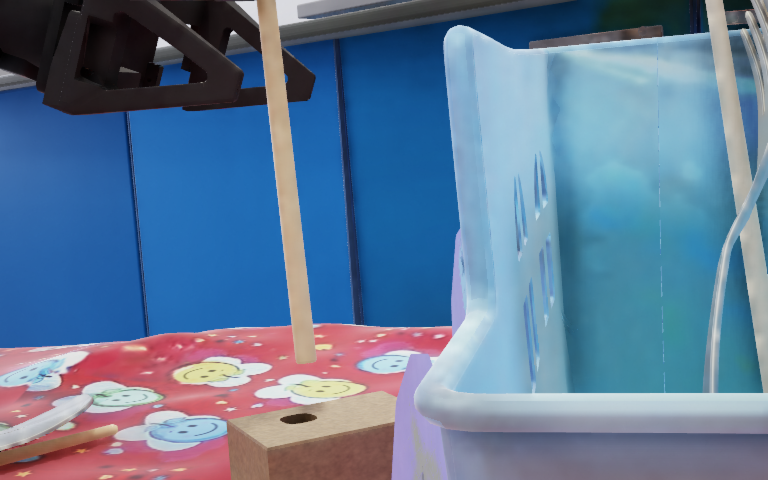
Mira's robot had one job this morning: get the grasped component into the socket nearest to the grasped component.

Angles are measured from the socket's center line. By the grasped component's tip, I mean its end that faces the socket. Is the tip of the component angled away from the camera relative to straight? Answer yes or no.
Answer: no
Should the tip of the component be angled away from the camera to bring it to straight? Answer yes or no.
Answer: yes
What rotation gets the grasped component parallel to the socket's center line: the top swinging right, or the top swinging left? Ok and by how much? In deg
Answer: Right, 2°
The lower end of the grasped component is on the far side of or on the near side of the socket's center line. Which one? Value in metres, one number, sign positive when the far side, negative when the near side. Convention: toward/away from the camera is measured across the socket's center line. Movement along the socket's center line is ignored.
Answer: +0.0062
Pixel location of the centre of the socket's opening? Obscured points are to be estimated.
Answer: (298, 418)
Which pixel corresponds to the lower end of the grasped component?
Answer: (306, 363)
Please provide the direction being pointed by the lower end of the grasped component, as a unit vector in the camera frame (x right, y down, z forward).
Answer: [0.12, 0.99, -0.11]
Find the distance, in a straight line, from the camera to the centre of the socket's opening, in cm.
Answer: 25.1 cm
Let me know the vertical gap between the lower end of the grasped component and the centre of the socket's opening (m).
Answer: 0.0114 m
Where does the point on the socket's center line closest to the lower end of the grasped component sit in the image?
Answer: (294, 370)
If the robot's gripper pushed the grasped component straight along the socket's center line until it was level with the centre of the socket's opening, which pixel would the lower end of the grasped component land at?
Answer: (310, 410)
